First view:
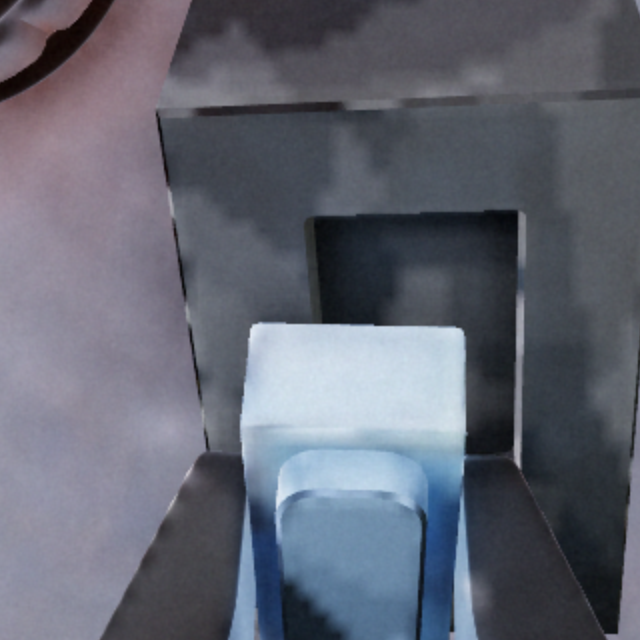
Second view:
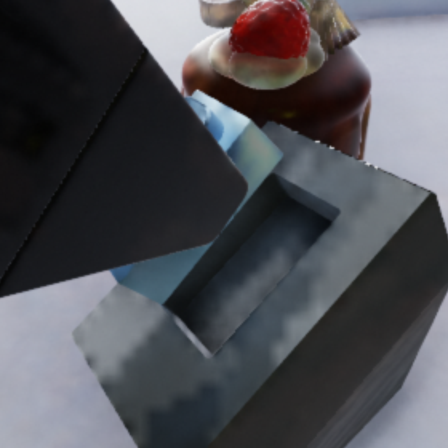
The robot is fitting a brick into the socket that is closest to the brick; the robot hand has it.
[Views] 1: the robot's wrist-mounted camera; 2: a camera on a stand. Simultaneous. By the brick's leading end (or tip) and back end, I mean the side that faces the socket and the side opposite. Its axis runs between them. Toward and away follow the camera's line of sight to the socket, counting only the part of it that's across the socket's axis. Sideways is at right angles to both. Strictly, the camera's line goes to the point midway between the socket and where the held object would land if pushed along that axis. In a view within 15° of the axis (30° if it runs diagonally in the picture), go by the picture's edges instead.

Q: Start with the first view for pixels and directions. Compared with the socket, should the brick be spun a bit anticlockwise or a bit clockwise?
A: anticlockwise

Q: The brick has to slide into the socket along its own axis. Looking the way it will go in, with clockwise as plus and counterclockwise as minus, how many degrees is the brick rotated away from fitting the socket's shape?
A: +3°

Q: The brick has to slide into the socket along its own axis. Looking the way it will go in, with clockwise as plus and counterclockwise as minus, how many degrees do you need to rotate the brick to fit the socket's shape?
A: -3°

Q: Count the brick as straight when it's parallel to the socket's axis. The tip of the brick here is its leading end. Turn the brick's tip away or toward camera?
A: away

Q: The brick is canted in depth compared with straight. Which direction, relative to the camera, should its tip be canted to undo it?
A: Away from the camera

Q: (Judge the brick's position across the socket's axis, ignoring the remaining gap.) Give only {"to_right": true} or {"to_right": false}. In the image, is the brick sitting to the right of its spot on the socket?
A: {"to_right": false}

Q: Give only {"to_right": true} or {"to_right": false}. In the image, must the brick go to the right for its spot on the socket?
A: {"to_right": true}

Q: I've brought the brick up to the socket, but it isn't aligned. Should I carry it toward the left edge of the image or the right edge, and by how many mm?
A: The right edge, 5 mm
